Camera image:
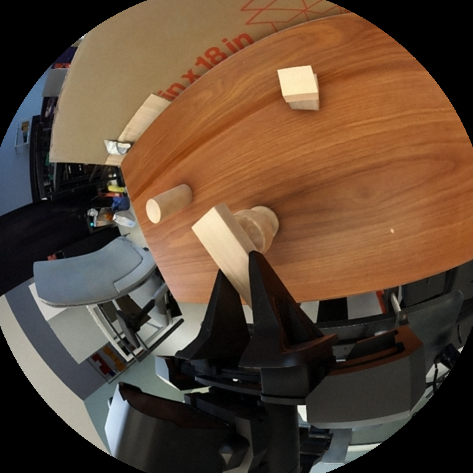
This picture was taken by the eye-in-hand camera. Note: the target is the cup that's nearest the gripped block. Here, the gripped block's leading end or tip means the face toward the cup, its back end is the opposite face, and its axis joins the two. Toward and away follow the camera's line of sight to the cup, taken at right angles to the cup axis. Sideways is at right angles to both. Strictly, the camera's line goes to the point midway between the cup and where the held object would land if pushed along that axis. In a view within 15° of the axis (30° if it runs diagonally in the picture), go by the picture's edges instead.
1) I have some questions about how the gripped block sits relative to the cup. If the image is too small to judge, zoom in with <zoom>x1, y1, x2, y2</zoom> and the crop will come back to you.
<zoom>190, 180, 340, 330</zoom>
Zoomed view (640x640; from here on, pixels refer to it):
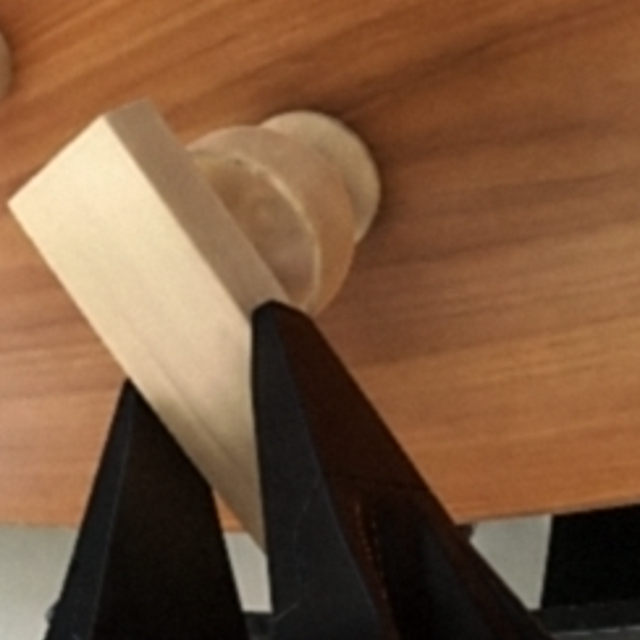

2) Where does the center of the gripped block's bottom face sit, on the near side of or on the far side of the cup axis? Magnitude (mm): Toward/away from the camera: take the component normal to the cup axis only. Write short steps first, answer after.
Leading end at (238, 338), cup at (216, 258)
Gap along the axis ≈ 18.6 mm
Pushed straight on, it lands at (276, 298)
Its miss has a component of 16.3 px to the near side
Scale that way ≈ 4.03 px/mm
Offset = 16.3 / 4.03 = 4.0 mm
Answer: 4.0 mm to the near side
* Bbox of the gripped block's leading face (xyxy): [53, 94, 427, 533]
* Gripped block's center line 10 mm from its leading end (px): (214, 365)
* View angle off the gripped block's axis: 39°
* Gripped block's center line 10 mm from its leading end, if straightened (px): (214, 364)
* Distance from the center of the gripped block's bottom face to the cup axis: 15.0 mm
